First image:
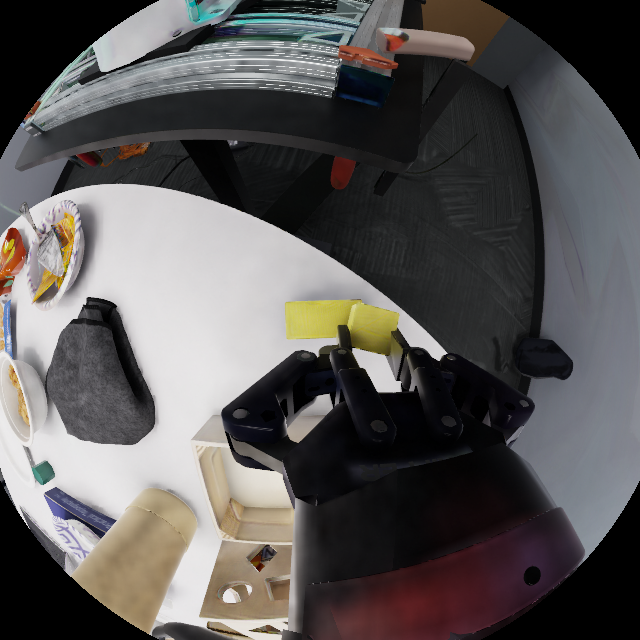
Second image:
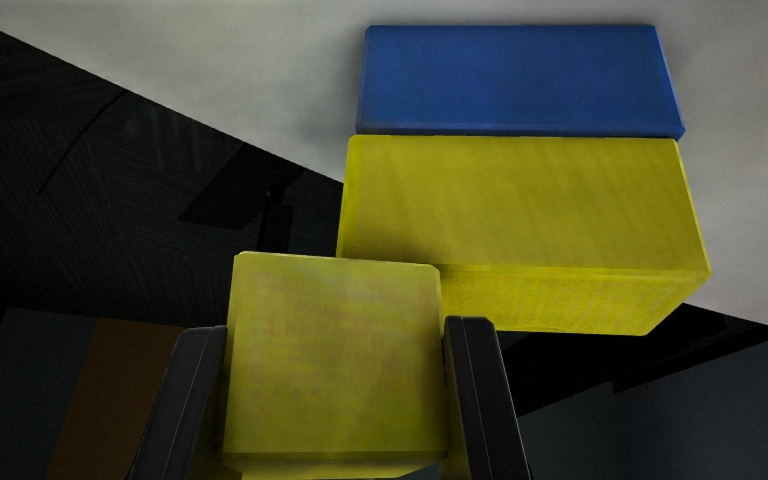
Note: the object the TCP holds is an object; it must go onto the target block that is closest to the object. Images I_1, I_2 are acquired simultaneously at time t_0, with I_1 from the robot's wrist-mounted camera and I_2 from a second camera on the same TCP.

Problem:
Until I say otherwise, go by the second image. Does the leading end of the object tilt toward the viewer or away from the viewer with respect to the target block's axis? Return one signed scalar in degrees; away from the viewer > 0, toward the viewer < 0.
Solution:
-1
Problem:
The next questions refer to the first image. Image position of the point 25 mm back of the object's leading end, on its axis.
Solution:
[373, 329]
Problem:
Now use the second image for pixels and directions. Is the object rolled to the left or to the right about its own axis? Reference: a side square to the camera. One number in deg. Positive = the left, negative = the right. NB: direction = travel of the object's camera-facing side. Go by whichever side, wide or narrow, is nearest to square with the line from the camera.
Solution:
-8
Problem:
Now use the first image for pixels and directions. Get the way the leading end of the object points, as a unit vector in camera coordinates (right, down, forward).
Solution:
[0.01, 0.01, 1.00]
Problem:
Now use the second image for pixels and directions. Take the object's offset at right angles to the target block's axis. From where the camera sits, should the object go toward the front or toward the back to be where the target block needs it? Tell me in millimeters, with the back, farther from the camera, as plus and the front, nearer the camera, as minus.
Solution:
+8 mm
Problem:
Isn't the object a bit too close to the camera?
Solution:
Yes
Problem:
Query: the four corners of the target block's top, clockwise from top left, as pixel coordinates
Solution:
[333, 264], [720, 275], [648, 337], [351, 326]
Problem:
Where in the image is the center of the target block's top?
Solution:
[507, 305]
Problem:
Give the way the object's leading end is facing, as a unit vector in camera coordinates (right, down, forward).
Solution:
[-0.04, -0.88, 0.47]
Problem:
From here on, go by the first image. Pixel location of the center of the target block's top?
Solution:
[324, 319]
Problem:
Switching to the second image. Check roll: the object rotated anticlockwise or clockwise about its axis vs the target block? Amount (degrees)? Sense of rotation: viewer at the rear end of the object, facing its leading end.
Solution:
clockwise, 16°
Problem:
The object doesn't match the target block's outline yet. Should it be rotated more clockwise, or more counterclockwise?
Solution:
It should be rotated more counterclockwise.
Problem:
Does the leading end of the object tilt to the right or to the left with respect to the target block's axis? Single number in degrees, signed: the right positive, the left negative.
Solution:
-5
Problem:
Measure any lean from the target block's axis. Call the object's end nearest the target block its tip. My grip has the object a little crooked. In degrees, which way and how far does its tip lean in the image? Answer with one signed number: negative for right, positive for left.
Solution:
5°
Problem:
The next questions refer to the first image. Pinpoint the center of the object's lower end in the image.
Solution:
[366, 328]
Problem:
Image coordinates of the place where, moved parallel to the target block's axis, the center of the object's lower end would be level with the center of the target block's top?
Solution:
[365, 328]
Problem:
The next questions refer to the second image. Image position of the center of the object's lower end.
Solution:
[328, 294]
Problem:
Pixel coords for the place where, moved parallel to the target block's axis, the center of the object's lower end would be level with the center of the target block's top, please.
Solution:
[329, 280]
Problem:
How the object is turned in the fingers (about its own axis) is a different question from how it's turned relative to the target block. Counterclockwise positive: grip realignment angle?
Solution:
+12°
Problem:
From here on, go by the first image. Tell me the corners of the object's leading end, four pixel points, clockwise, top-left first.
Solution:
[352, 304], [389, 314], [380, 352], [342, 342]
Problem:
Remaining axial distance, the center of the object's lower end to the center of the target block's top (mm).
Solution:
3 mm
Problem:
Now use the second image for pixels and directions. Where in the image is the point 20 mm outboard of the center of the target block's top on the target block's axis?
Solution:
[514, 419]
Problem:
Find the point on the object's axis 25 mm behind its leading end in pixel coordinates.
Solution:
[326, 453]
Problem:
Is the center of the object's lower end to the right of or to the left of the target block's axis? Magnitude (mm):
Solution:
left, 31 mm
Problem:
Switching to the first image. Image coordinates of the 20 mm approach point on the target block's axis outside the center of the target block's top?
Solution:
[327, 319]
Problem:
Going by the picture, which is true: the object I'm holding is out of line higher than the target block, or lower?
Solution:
lower
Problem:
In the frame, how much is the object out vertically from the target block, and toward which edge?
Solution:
7 mm, toward the bottom edge
